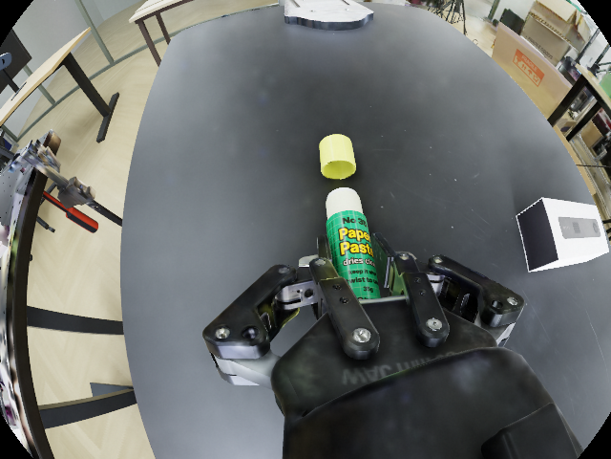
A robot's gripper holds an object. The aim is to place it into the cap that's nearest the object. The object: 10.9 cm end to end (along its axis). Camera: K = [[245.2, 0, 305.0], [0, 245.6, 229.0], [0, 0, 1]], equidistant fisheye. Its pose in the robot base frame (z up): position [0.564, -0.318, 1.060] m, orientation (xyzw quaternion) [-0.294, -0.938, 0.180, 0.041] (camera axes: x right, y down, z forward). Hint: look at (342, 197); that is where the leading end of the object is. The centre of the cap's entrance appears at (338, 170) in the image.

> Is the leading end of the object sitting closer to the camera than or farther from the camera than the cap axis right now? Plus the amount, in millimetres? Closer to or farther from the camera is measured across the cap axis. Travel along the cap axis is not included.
4 mm closer
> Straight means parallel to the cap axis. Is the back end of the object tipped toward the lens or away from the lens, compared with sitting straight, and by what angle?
Toward the lens, 13.1°
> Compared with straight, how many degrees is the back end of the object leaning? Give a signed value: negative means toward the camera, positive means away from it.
-13.1°
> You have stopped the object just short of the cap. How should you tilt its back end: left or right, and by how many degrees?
Left, 2.2°
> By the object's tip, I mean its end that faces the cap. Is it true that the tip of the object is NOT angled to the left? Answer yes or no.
no
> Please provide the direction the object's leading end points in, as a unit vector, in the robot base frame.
[-0.52, -0.82, -0.23]
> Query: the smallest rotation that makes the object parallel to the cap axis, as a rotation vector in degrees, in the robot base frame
[-11, 7, 0]
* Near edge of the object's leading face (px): (340, 187)
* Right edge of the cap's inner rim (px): (354, 168)
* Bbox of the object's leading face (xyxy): [326, 186, 357, 207]
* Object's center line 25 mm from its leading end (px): (346, 223)
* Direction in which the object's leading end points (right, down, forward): [-0.03, -0.82, 0.56]
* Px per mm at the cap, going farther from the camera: 0.6
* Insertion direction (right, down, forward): [-0.04, -0.93, 0.36]
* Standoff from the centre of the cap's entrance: 29 mm
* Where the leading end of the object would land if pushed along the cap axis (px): (338, 167)
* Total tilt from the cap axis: 13.3°
